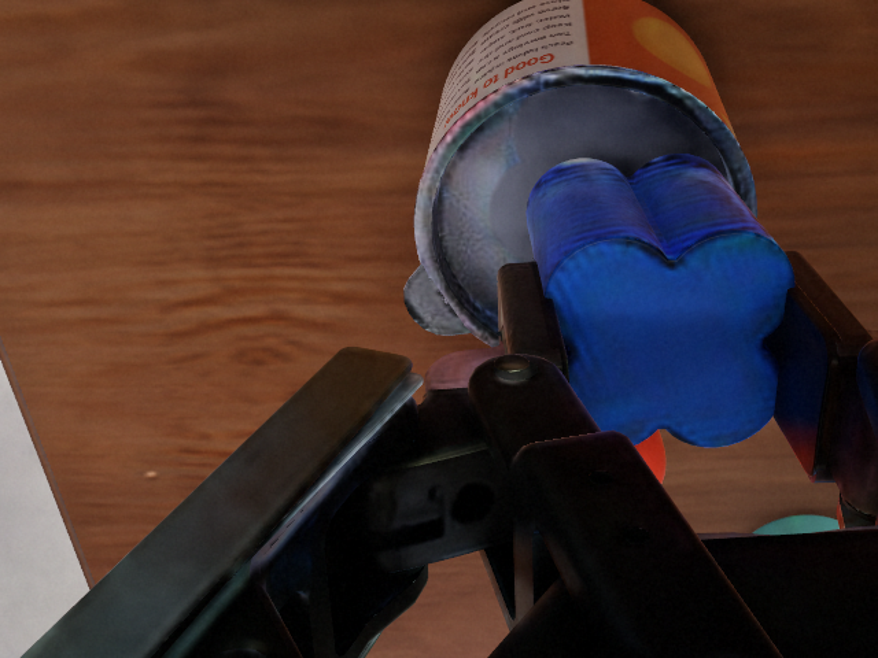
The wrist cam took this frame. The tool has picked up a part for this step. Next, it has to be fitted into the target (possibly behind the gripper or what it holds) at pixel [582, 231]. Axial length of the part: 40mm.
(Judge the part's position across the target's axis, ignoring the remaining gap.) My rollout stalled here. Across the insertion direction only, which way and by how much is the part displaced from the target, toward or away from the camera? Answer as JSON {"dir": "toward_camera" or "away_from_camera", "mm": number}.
{"dir": "away_from_camera", "mm": 2}
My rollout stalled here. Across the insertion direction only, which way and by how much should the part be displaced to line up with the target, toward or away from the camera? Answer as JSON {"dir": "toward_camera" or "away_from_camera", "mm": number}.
{"dir": "toward_camera", "mm": 2}
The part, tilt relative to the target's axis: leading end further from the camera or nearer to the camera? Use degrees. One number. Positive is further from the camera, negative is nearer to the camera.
6
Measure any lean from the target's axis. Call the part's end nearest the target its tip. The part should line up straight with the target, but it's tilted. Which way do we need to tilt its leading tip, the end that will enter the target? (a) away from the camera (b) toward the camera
b
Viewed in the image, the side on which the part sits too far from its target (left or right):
Right
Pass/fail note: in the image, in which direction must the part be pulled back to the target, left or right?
Left
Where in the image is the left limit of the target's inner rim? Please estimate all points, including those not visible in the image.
(434, 249)
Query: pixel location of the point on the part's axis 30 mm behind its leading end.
(655, 319)
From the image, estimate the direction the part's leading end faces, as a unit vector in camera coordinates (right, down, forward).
[0.01, -0.44, 0.90]
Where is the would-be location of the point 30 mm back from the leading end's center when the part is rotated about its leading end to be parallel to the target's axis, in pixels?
(637, 339)
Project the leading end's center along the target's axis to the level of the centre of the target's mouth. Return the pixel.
(623, 238)
